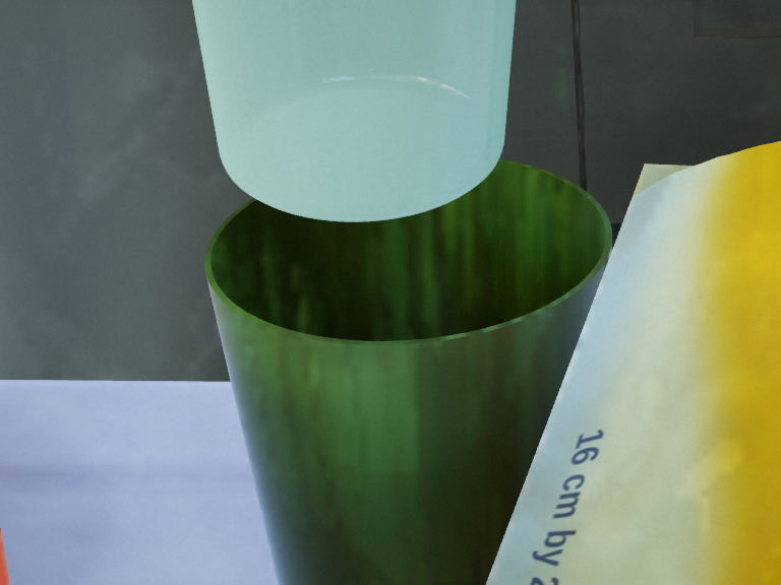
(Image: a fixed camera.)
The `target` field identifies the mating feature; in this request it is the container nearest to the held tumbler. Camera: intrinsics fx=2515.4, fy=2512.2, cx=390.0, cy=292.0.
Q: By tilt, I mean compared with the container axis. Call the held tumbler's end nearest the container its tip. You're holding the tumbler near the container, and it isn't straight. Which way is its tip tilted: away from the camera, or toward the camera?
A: away
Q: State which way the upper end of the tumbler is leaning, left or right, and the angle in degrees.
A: Right, 2.4 degrees
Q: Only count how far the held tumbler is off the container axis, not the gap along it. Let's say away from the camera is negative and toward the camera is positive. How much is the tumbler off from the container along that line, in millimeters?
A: -3 mm
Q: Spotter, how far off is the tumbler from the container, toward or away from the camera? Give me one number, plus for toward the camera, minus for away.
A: -3 mm
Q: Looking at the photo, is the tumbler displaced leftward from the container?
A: Yes
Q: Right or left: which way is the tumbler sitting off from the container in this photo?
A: left
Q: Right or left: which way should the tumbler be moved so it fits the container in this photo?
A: right
